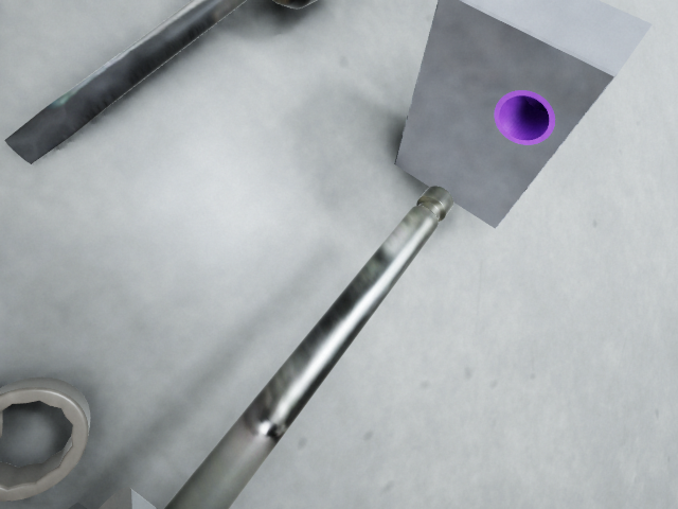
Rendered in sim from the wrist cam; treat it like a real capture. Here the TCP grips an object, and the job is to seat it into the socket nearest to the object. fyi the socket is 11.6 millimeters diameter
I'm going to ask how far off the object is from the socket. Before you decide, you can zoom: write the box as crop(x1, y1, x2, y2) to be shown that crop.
crop(340, 50, 610, 320)
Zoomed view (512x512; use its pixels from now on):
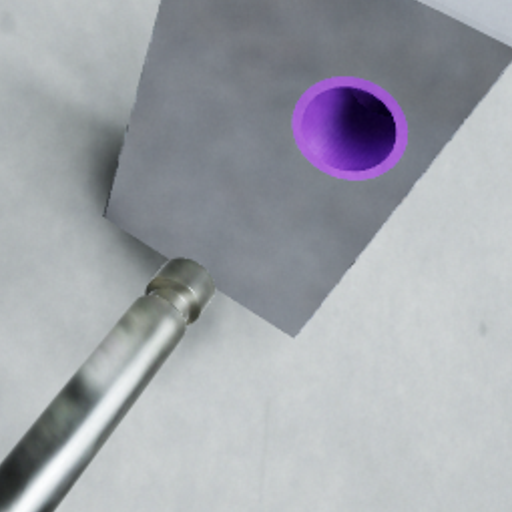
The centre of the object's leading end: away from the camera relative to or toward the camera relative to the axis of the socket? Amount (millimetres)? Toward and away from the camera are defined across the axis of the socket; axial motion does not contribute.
away, 17.2 mm
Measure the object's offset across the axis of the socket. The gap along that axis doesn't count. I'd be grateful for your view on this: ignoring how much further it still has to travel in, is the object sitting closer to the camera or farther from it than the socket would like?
farther
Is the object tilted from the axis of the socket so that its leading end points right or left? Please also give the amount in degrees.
left, 2°
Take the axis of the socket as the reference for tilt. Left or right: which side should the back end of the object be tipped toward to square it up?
Left
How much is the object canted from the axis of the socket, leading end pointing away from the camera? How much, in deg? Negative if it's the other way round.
6
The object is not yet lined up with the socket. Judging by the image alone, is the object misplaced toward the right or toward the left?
Toward the left
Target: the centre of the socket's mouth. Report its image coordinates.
x=347, y=130
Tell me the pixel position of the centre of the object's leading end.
x=188, y=280
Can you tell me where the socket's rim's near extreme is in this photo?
x=376, y=96
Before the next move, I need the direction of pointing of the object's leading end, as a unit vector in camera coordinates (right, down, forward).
[0.58, -0.65, 0.49]
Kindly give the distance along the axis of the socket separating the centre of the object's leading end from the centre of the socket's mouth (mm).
19.2 mm
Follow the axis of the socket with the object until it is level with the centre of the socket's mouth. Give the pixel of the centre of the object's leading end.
x=258, y=197
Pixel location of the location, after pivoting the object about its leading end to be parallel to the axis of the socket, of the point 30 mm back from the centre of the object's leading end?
x=56, y=437
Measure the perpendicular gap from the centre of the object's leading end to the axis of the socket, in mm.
17.6 mm
